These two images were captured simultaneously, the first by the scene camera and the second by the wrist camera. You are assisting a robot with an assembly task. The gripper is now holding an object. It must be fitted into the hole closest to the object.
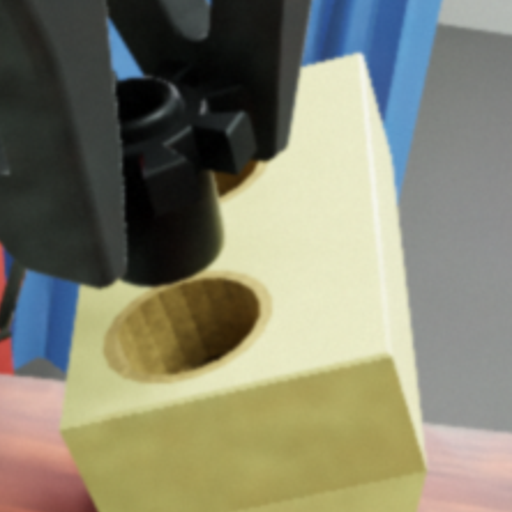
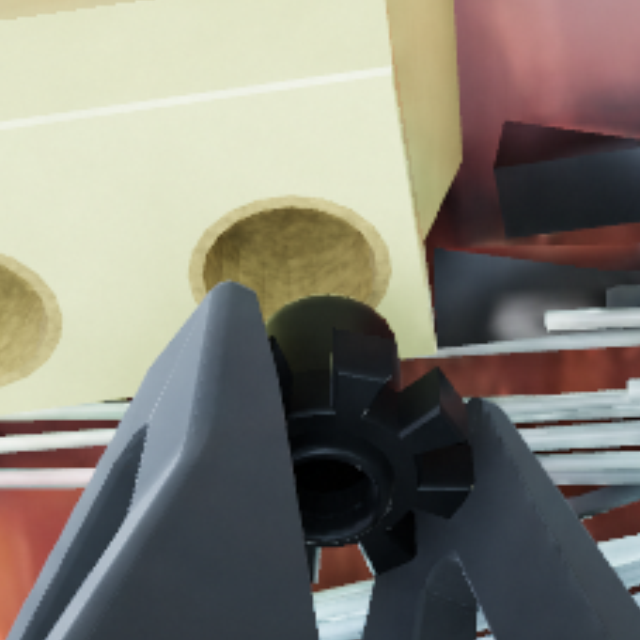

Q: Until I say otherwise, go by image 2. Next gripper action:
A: Tilt the object's back end 2° right and 4° away from the camera, pivoting on its leading end. Shift the object 3.3 mm left and 2.3 mm away from the camera. Then guide it straight in.
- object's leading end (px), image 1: (168, 256)
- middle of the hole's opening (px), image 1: (187, 325)
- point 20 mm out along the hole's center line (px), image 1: (133, 188)
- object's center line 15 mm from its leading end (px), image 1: (135, 142)
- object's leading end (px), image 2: (326, 343)
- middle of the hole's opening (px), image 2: (290, 273)
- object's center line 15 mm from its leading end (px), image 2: (325, 457)
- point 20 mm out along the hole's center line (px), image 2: (293, 420)
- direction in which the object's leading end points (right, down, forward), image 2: [-0.04, -0.49, 0.87]
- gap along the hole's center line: 12.5 mm
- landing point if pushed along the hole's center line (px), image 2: (322, 255)
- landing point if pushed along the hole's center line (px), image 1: (201, 340)
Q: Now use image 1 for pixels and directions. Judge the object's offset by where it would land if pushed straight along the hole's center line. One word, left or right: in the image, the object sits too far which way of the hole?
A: right
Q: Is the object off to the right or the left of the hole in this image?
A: The right
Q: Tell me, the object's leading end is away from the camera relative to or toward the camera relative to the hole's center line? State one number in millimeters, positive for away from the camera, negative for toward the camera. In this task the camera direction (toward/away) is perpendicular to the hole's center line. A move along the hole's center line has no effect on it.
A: -4.0
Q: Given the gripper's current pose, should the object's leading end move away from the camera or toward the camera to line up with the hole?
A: away
